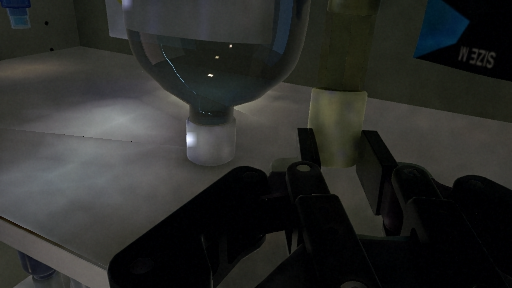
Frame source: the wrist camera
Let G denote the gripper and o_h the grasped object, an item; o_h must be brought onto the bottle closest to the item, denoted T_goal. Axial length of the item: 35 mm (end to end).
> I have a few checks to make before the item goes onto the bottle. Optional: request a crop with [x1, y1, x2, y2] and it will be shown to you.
[300, 50, 420, 170]
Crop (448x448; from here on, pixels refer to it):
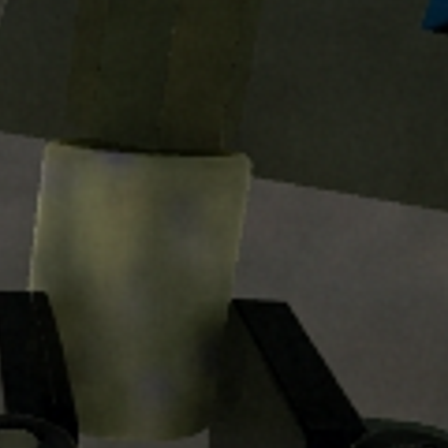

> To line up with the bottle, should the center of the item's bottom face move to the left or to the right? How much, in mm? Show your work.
Leading end at (147, 146), bottle at (150, 126)
Gap along the axis ≈ 2.7 mm
Pushed straight on, it lands at (150, 125)
Its miss has a component of 0.2 px to the right
Scale that way ≈ 8.4 px/mm
Offset = 0.2 / 8.4 = 0.0 mm
Final answer: 0.0 mm

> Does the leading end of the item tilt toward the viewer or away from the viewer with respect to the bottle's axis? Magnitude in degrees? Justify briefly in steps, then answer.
Leading end at (147, 146)
30 mm back along its center line: (122, 382)
If it were straight, that would be at (114, 366)
The difference has a component of 19.2 px toward the viewer
At about 3.28 px/mm, that's 19.2 / 3.28 = 5.9 mm
Its tail end leans asin(5.9 / 30) = 11° that way, so its leading end points away from the viewer
Final answer: Away, 11°

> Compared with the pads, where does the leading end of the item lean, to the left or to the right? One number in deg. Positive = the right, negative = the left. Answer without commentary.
2

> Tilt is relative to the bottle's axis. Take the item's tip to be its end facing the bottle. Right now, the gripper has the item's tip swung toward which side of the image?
Left

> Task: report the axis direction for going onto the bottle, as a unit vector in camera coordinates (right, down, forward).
[0.05, -0.90, -0.43]

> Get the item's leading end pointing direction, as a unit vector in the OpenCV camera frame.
[0.05, -0.97, -0.24]
